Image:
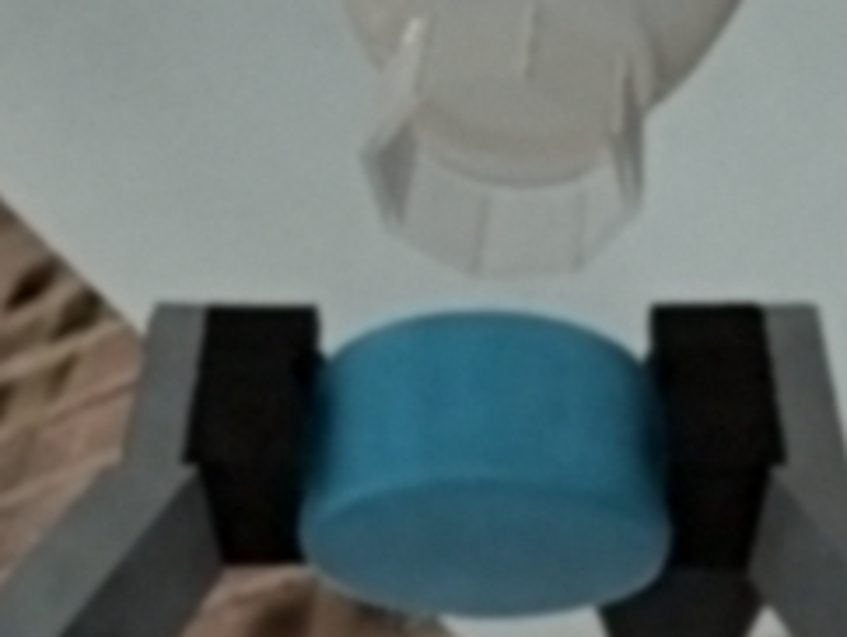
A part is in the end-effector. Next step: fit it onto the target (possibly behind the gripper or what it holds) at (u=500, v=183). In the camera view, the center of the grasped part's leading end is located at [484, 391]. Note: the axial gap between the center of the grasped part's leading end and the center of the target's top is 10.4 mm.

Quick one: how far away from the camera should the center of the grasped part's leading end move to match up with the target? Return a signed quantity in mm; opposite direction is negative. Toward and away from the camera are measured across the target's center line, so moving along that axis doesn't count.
-16

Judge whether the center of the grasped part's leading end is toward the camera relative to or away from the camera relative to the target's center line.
Away

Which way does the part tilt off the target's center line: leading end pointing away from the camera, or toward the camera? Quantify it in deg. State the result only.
13 deg toward

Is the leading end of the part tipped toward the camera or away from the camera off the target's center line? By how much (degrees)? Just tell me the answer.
13 deg toward

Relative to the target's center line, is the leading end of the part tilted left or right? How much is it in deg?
7 deg left

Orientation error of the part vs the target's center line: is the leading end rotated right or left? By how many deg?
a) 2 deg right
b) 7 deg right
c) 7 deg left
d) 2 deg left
c
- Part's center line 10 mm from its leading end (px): [484, 500]
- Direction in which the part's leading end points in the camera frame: [0.02, -0.74, 0.68]
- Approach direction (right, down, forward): [0.13, -0.56, 0.82]
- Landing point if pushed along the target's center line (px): [496, 305]
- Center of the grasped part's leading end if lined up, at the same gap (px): [488, 267]
